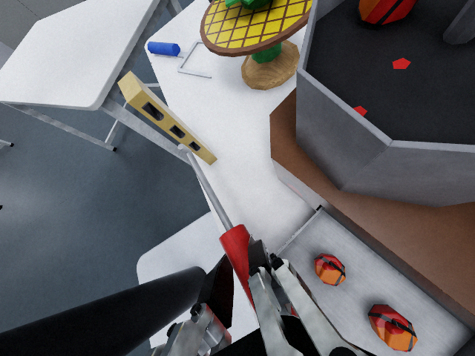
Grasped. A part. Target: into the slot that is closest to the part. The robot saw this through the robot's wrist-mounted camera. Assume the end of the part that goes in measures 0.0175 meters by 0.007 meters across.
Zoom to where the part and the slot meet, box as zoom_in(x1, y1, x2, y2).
zoom_in(140, 110, 240, 210)
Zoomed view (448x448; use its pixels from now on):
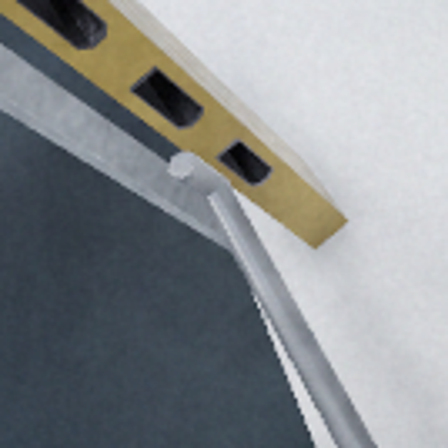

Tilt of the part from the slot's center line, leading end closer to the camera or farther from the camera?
Closer

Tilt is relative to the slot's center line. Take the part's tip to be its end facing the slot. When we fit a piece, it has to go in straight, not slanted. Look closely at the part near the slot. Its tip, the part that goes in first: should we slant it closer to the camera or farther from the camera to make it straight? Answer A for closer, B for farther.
B

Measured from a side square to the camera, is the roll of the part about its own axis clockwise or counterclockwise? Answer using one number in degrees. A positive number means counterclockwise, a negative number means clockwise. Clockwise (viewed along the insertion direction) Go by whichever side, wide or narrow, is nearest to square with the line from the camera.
18

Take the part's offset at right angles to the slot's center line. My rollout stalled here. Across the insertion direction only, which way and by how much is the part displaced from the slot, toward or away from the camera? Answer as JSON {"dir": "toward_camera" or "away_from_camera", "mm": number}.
{"dir": "away_from_camera", "mm": 9}

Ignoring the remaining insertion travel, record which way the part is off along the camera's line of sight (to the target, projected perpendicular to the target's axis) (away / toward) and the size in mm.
Away, 9 mm

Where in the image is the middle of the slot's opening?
(170, 101)

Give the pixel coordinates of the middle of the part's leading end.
(197, 170)

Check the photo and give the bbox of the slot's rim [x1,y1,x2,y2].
[133, 72, 199, 126]

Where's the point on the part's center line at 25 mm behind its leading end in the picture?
(237, 244)

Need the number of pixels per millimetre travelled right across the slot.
4.1

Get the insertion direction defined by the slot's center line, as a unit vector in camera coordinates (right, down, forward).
[-0.55, -0.72, 0.43]

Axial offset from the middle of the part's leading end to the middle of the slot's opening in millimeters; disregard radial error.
16 mm

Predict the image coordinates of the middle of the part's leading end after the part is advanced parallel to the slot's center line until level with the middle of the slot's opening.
(172, 131)

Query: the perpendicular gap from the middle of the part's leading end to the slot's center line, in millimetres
9
